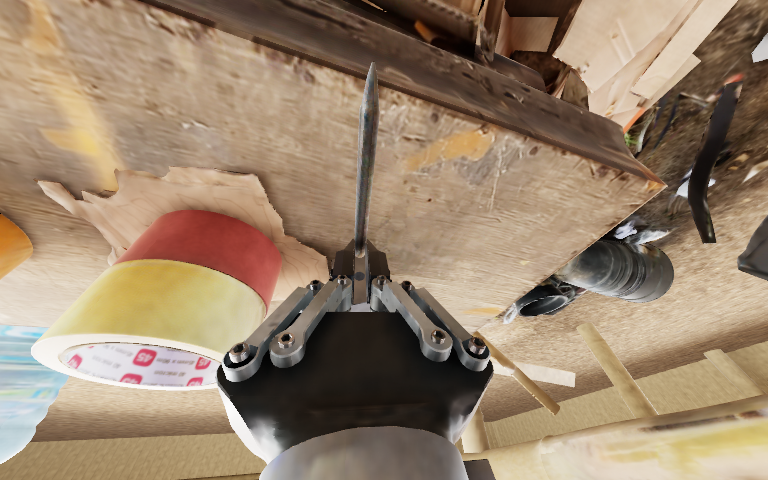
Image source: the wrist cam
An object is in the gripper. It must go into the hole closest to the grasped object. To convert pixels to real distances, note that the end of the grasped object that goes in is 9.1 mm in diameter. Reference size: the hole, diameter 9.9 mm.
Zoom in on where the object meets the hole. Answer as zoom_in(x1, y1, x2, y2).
zoom_in(310, 210, 410, 310)
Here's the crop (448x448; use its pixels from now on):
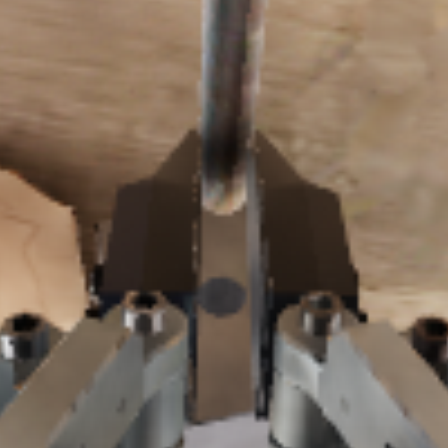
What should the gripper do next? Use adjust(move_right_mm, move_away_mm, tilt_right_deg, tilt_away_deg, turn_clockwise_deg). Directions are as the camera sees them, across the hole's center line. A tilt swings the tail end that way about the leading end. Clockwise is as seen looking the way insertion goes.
adjust(1.6, -1.7, 0, 8, 0)
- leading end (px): [221, 197]
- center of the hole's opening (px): [221, 296]
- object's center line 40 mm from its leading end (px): [232, 52]
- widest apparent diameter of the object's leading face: 48 px
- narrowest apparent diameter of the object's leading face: 39 px
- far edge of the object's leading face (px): [223, 177]
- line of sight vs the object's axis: 34.0 deg
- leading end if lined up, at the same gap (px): [229, 204]
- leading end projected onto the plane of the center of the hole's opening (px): [214, 289]
